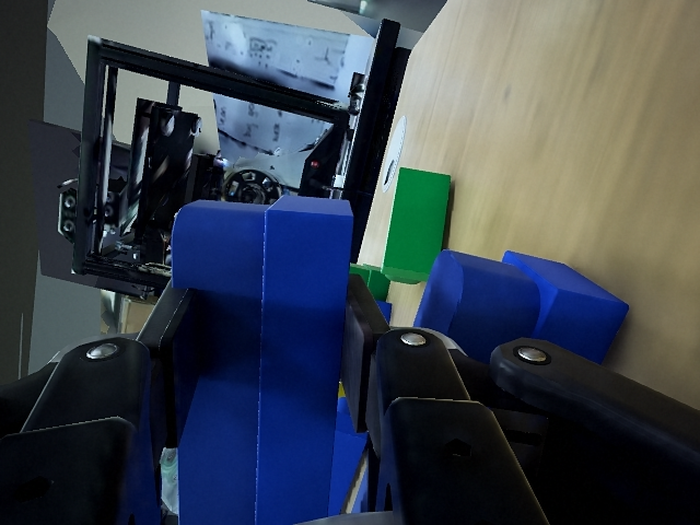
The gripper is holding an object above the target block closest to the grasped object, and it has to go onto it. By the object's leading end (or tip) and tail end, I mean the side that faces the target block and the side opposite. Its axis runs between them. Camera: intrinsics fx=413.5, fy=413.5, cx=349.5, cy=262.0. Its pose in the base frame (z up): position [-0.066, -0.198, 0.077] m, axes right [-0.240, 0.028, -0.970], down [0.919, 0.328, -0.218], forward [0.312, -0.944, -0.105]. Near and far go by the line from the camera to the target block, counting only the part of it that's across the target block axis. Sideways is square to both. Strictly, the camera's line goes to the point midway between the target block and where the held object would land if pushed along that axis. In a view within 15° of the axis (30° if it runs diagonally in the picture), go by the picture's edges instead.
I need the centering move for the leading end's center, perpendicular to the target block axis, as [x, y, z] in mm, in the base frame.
[5.3, -3.9, 0.0]
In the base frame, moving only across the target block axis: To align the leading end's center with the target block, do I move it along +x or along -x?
+x
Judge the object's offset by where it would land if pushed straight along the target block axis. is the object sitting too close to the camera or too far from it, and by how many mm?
too close to the camera, 6.5 mm
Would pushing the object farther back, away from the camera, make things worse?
No
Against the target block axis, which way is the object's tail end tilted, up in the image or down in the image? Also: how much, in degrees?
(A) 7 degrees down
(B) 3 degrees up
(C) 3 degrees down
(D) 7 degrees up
A
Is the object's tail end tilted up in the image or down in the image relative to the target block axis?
Down
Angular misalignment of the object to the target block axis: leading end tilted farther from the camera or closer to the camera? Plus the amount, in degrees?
6 degrees closer
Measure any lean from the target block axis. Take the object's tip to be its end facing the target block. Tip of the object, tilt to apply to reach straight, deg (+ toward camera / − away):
-6°
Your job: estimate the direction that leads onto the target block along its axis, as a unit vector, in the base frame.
[0.00, 0.00, -1.00]
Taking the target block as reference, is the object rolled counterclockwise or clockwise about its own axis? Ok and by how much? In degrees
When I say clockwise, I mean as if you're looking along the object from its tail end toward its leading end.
4 degrees counterclockwise
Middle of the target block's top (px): (389, 440)
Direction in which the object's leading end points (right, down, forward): [1.00, 0.07, 0.06]
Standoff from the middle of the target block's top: 19.2 mm
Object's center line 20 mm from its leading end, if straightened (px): (264, 412)
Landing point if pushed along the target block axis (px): (395, 436)
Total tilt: 9 degrees
